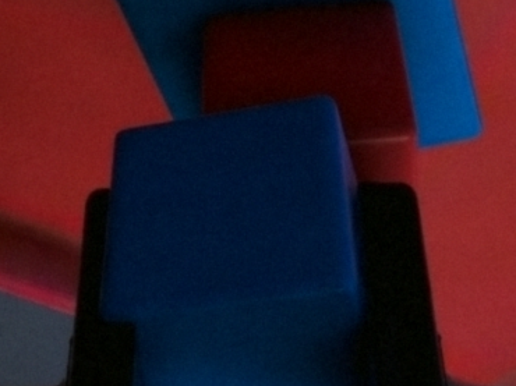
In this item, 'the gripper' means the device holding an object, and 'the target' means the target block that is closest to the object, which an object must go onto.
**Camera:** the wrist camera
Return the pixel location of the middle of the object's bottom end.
(246, 178)
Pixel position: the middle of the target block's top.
(314, 210)
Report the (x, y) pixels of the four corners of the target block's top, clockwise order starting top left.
(200, 146), (419, 131), (417, 268), (222, 278)
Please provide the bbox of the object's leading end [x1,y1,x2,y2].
[112, 87, 370, 255]
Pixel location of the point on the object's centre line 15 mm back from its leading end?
(248, 269)
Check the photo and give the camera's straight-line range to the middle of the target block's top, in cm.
16.2 cm
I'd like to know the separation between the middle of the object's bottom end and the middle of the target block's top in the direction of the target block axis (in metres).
0.0016
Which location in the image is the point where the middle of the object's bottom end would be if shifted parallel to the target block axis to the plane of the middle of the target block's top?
(246, 169)
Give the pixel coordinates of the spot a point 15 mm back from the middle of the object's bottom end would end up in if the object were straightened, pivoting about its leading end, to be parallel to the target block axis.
(248, 266)
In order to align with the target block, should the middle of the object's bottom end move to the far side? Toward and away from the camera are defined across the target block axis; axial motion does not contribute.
yes
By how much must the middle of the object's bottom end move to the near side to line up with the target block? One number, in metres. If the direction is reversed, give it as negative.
-0.0091
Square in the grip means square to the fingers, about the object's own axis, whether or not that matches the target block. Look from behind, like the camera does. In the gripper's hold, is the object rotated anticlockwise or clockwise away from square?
It's rotated anticlockwise by 13 degrees.
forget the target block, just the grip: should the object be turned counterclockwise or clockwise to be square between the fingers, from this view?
clockwise
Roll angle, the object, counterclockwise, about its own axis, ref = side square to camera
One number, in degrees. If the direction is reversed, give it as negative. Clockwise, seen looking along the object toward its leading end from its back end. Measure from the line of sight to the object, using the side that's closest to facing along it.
13
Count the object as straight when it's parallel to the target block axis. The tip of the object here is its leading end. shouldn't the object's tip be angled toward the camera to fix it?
no
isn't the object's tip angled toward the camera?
yes
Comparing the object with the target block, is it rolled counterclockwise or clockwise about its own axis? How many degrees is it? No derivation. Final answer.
8 degrees counterclockwise
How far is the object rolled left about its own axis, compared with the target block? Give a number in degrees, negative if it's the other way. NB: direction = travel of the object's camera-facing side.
8
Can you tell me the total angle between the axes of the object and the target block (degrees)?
3
